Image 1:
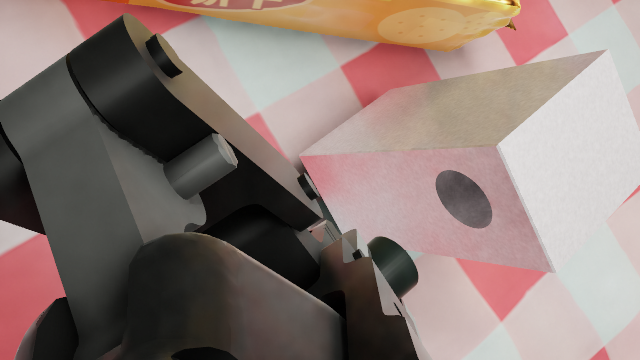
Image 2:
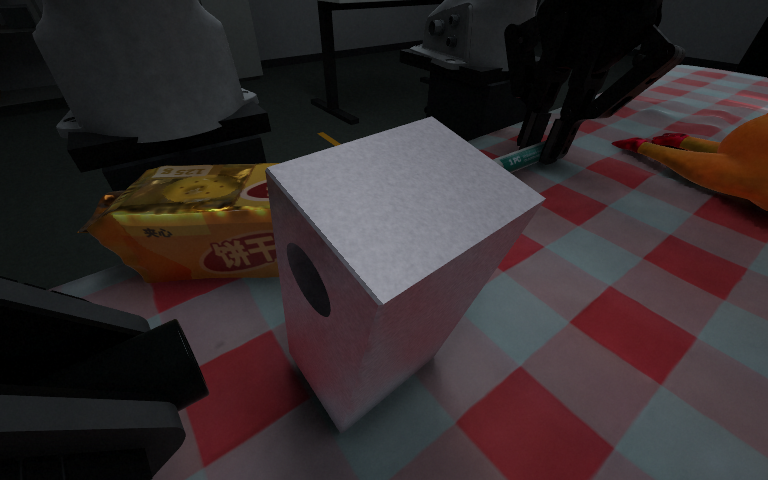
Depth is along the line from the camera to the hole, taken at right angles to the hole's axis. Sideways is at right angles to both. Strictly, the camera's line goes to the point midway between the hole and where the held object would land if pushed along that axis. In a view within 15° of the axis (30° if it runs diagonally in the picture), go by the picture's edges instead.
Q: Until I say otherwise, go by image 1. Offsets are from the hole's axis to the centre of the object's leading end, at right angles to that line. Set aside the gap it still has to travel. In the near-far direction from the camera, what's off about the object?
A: It's too far from the camera.
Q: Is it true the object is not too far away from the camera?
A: No
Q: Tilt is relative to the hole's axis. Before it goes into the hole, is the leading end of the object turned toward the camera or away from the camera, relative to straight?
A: away
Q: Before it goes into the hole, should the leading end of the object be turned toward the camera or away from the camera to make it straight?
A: toward
